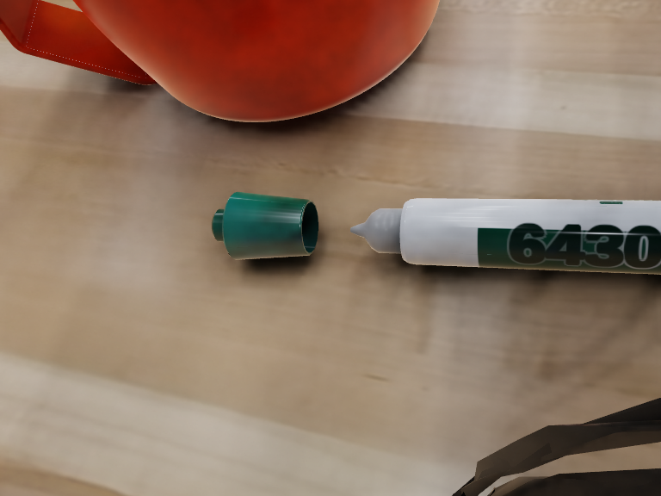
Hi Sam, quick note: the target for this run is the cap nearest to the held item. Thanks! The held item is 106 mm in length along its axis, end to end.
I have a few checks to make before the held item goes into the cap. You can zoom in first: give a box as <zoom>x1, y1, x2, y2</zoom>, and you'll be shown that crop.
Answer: <zoom>200, 80, 480, 360</zoom>
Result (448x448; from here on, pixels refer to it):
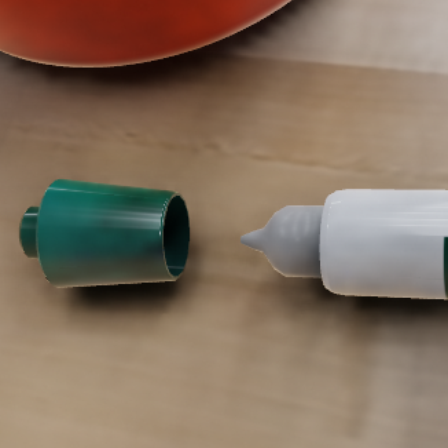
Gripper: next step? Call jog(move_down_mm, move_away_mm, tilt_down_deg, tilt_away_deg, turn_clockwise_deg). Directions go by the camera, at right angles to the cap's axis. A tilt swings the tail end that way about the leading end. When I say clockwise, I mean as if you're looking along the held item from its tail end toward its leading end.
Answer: jog(-0.4, 0.3, 0, 0, 0)
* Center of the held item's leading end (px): [241, 239]
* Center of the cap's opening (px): [176, 236]
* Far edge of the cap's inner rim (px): [189, 236]
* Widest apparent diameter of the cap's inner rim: 81 px
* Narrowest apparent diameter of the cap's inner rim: 26 px
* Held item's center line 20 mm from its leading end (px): [359, 242]
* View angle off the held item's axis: 74.8°
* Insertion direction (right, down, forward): [-0.96, -0.03, 0.29]
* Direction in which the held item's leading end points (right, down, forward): [-0.96, -0.03, 0.29]
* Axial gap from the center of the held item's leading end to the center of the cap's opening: 11.6 mm
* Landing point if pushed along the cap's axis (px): [176, 238]
